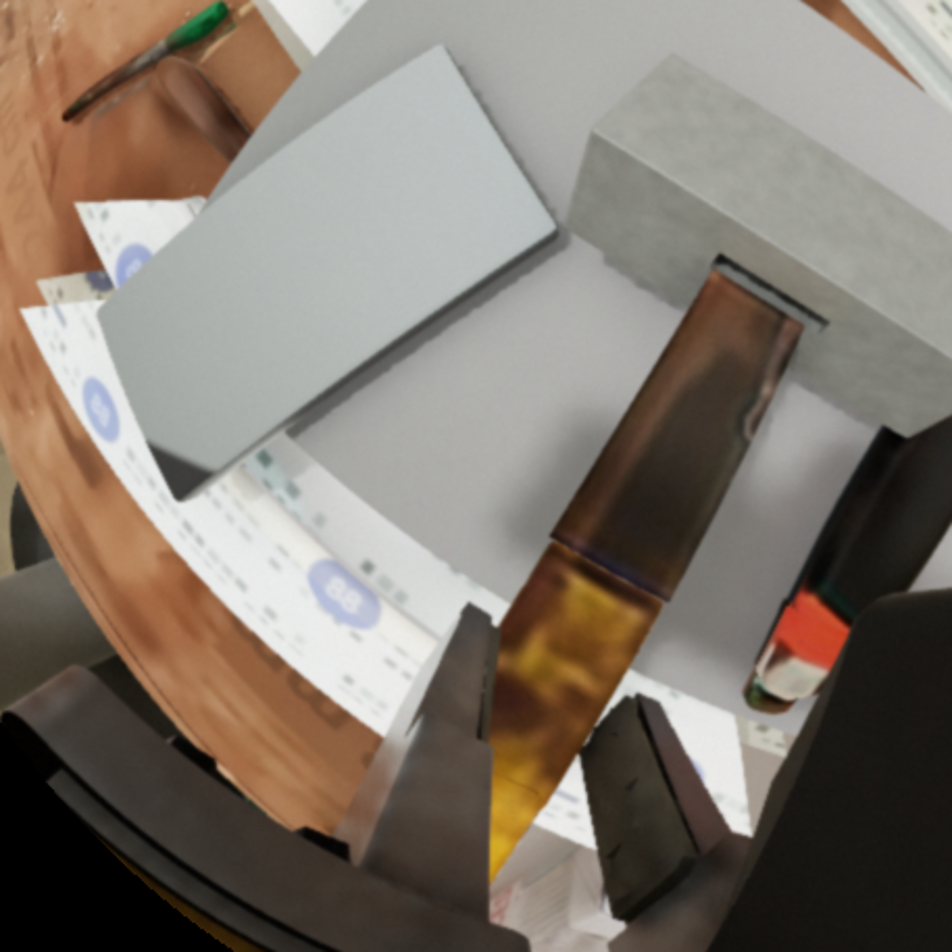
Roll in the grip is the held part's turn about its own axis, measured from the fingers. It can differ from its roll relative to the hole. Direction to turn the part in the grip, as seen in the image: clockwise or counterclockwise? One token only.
clockwise

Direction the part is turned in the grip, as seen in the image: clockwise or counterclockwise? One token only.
counterclockwise

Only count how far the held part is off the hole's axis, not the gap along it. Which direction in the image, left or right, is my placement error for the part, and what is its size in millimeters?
Left, 1.7 mm

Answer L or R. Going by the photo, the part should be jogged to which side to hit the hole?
R

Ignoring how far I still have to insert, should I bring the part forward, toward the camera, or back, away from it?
I should bring it forward.

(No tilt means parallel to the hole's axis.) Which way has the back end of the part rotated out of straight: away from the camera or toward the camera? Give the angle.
Away from the camera, 4.7°

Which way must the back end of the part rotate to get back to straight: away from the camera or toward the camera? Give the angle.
Toward the camera, 4.7°

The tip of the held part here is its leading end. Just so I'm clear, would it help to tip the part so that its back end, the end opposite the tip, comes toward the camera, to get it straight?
Yes
